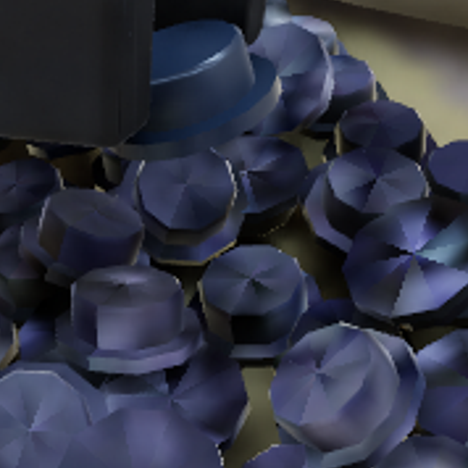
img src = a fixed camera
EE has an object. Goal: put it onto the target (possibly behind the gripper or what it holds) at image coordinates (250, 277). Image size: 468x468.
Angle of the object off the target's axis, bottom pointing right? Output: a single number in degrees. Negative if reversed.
9
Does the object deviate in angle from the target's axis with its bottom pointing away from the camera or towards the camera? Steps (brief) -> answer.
If it were straight, the object would be seen about 56° from end-on
It's seen about 66° from end-on
Its upper end leans 66 - 56 = 10° away from the camera, so its bottom points towards the camera
Answer: towards
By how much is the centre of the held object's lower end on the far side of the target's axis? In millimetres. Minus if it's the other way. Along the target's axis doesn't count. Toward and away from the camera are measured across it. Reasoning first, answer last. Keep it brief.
Bottom at (192, 111), target at (250, 277)
Gap along the axis ≈ 22.6 mm
Pushed straight on, it lands at (230, 325)
Its miss has a component of 43.8 px towards the camera
Scale that way ≈ 8.12 px/mm
Offset = 43.8 / 8.12 = 5.4 mm
Answer: -5.4
